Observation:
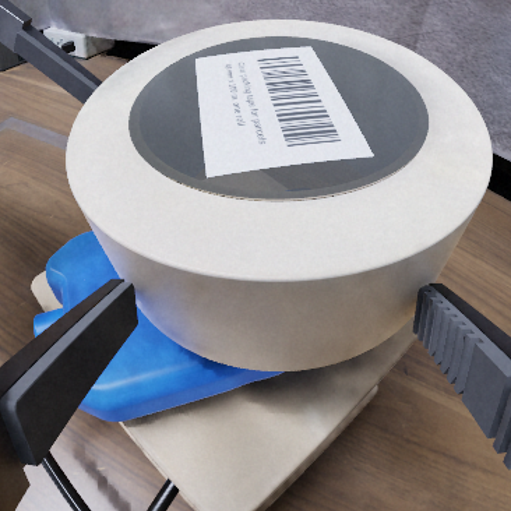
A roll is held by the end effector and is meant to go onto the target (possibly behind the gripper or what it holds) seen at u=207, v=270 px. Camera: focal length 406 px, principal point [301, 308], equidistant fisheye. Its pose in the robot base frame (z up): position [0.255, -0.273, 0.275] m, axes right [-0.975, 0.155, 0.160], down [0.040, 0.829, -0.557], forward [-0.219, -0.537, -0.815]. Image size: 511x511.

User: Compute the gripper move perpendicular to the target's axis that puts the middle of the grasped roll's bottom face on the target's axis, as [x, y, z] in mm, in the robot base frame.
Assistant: [25.8, 3.8, 0.0]

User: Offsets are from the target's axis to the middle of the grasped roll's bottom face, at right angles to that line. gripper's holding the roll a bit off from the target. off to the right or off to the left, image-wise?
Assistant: to the right

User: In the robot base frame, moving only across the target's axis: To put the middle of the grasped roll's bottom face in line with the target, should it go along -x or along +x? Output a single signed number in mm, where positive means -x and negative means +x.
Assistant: -26

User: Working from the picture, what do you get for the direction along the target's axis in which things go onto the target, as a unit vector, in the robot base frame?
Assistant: [0.00, 0.00, -1.00]

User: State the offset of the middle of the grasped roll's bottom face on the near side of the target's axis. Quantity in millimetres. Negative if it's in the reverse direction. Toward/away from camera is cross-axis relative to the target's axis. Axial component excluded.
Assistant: -7

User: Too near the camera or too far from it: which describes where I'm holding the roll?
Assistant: Too far from it.

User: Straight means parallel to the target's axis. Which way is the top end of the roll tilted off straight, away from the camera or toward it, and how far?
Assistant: Toward the camera, 5.7 degrees

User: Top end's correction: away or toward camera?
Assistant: away

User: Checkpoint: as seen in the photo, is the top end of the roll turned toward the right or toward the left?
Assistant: left

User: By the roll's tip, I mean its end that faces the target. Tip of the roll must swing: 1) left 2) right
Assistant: 1

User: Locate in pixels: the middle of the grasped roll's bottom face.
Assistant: [278, 211]

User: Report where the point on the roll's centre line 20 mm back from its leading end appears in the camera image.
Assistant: [278, 169]

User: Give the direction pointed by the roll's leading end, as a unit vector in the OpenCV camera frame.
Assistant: [-0.04, 0.47, 0.88]

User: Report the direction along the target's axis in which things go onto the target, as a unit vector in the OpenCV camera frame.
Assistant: [-0.16, 0.56, 0.81]

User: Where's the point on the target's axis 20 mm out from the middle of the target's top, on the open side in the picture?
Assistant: [205, 234]

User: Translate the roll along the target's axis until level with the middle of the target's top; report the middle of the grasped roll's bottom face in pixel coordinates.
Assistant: [270, 260]

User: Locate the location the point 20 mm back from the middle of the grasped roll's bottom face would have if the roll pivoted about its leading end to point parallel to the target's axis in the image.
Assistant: [286, 166]

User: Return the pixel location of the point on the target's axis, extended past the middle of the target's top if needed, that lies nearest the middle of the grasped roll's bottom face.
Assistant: [205, 219]

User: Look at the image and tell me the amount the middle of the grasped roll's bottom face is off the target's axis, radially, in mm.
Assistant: 26
